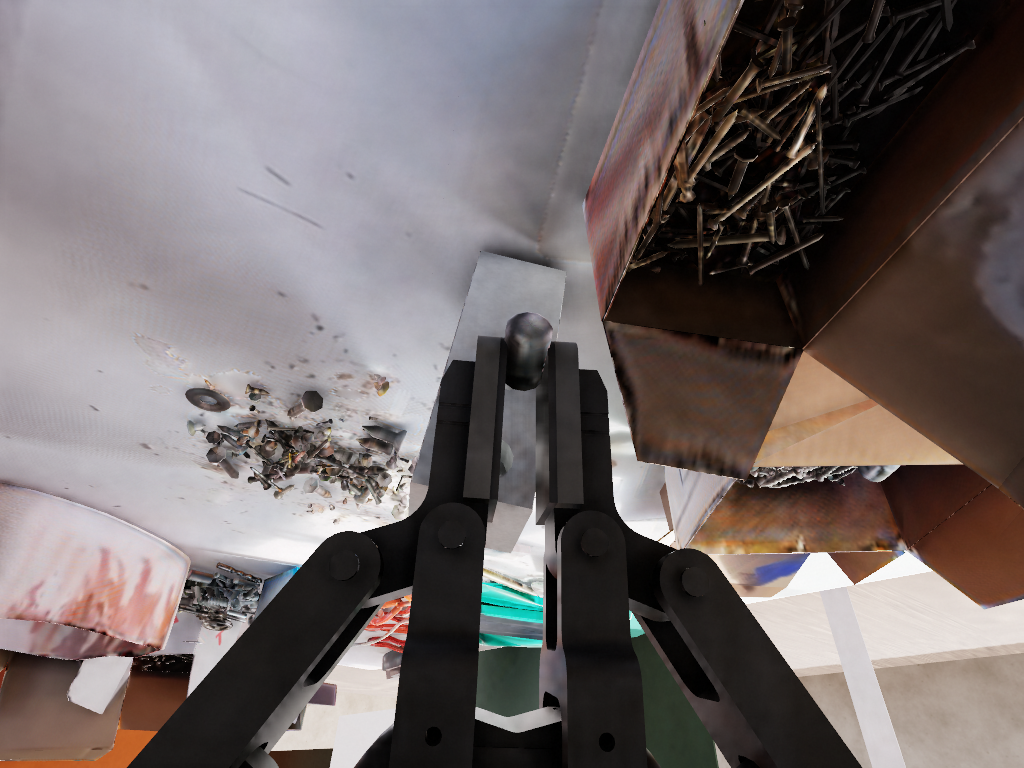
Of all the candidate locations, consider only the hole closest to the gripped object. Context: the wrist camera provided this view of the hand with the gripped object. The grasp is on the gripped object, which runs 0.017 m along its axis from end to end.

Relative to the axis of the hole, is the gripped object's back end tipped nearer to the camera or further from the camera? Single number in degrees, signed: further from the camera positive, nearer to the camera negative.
-1
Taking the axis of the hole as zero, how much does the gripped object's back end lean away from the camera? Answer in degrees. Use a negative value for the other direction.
-1
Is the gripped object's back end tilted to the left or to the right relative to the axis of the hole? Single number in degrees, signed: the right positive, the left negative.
-5
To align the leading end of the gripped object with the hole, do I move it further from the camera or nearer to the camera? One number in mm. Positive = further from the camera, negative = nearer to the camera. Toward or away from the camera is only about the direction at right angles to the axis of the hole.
-10
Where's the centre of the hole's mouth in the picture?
[490, 456]
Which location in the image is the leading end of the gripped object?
[522, 373]
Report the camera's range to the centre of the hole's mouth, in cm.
14.4 cm
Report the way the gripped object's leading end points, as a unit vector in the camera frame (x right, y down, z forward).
[-0.08, 0.58, 0.81]
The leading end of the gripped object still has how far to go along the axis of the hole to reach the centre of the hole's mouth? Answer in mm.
25 mm
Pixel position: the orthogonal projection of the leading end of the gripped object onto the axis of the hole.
[505, 403]
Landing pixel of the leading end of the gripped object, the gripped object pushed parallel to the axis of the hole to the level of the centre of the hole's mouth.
[504, 427]
